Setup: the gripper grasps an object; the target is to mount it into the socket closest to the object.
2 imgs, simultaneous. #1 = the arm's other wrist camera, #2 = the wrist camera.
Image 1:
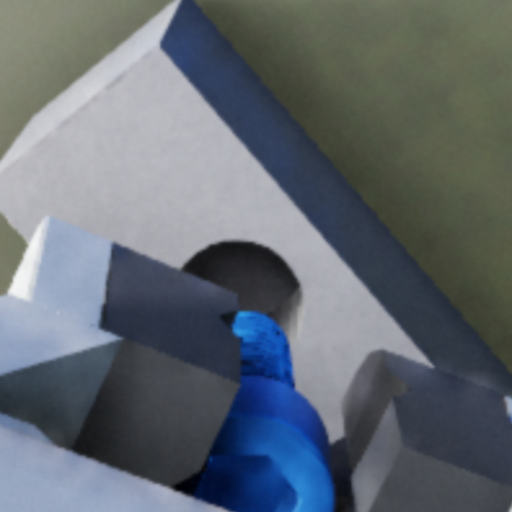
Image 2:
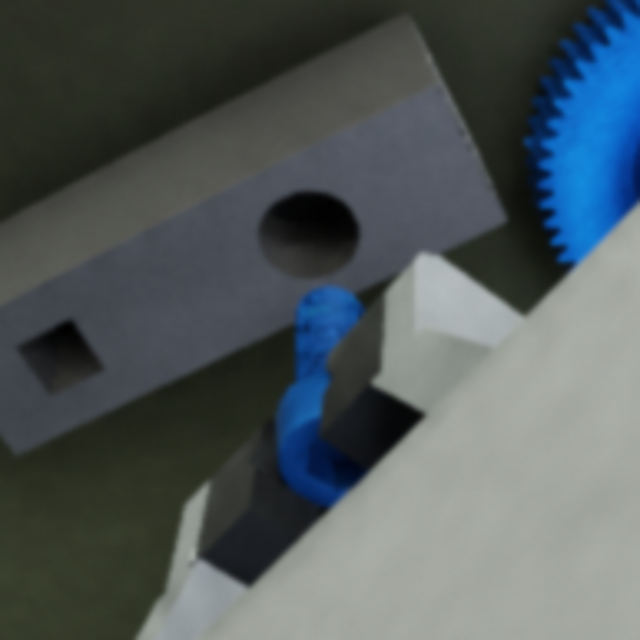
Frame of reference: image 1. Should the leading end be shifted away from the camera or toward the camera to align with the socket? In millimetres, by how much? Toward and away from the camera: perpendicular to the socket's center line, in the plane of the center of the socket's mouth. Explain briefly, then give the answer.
Image 1: leading end at [242, 354], socket at [237, 308]
Image 2: leading end at [330, 314], socket at [308, 235]
Let g be the gap along the axis, d the offset away from image 1's camera, and s the offset to the right in image 1
s ≈ 1.1 mm
In image 1 it looks 3.6 mm out along the axis: 0.32 g + 0.95 d - 0.01 s = 3.6
In image 2 it looks 9.3 mm out along the axis: 0.44 g - 0.42 d + 0.8 s = 9.3
Solving: g = 17.2 mm, d = -2.0 mm
Answer: Away, 2.0 mm
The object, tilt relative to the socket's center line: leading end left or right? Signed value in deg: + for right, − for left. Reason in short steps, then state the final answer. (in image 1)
Leading end at [242, 354]
20 mm back along its center line: [244, 454]
If it were straight, that would be at [229, 450]
The difference has a component of 15.8 px right
At about 13.98 px/mm, that's 15.8 / 13.98 = 1.1 mm
Its tail end leans asin(1.1 / 20) = 3° that way, so its leading end points left
Answer: -3
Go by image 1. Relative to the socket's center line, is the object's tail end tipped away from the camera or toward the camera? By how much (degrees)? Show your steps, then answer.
If it were straight, the object would be seen about 20° from end-on
It's seen about 21° from end-on
Its tail end leans 21 - 20 = 1° away from the camera, so its leading end points toward the camera
Answer: Away, 1°
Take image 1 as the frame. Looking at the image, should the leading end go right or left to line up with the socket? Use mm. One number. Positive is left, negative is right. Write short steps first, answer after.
Leading end at [242, 354], socket at [237, 308]
Gap along the axis ≈ 17.4 mm
Pushed straight in, it lands at [251, 288]
Its miss has a component of 11.7 px right
Scale that way ≈ 10.93 px/mm
Offset = 11.7 / 10.93 = 1.1 mm
Answer: 1.1
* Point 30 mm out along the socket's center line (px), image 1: [216, 435]
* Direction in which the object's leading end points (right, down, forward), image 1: [-0.04, -0.17, 0.98]
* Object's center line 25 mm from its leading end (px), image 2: [340, 445]
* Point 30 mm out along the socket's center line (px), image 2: [324, 357]
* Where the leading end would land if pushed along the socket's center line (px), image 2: [320, 248]
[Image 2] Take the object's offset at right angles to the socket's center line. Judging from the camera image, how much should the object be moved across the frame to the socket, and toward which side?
1.3 mm toward the left
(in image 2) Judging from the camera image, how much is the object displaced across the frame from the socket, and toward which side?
1.3 mm toward the right
